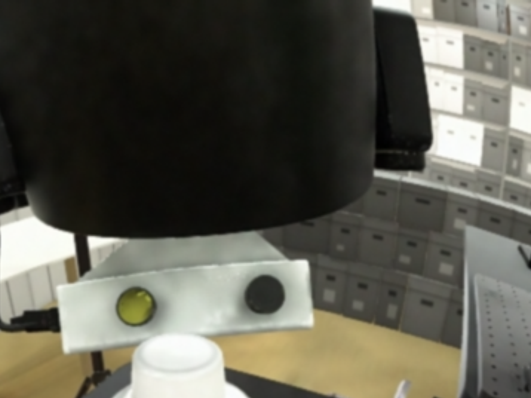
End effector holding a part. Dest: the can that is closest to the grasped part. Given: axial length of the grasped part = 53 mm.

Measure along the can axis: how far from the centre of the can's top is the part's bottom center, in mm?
33 mm
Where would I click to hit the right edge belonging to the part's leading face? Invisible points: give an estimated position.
[362, 159]
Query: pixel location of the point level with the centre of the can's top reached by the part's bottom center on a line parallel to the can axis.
[202, 348]
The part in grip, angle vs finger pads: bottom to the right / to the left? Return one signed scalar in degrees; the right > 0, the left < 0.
-0.2
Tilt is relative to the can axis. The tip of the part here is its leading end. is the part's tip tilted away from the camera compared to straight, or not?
yes
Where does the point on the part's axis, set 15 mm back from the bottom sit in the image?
[184, 72]
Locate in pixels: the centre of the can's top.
[177, 351]
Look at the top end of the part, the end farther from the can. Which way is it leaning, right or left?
Left
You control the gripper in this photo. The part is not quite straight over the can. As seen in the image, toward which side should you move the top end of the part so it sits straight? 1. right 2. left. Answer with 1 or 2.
1
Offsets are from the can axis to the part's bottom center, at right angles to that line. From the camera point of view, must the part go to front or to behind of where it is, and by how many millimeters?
To front, 1 mm
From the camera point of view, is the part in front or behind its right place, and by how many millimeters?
Behind, 1 mm
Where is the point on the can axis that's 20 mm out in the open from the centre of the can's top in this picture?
[172, 244]
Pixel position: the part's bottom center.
[198, 164]
